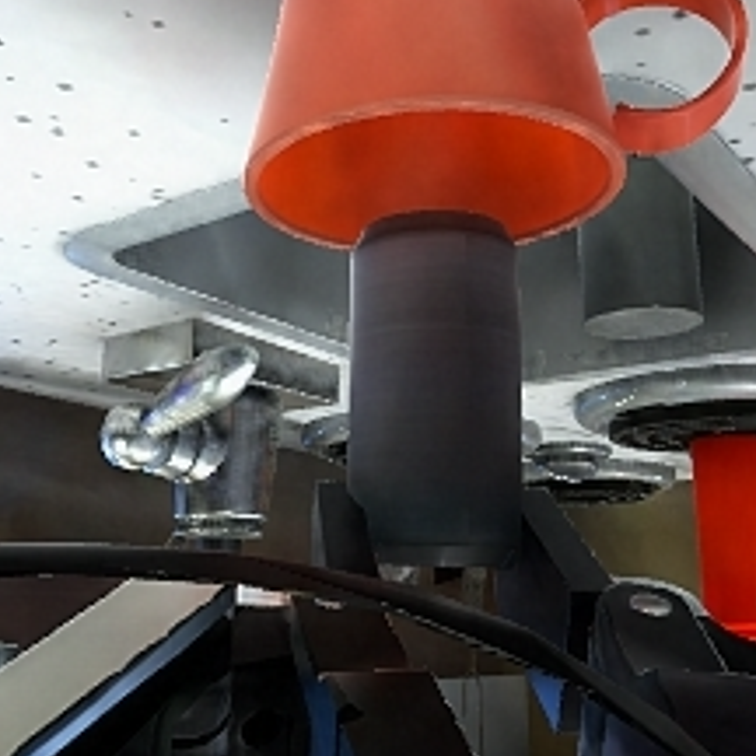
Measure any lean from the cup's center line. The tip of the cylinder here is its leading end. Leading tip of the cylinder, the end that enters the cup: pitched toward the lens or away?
Toward the lens
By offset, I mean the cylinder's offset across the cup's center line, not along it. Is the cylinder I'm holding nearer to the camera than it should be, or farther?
It's farther than it should be.
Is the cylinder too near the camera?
No
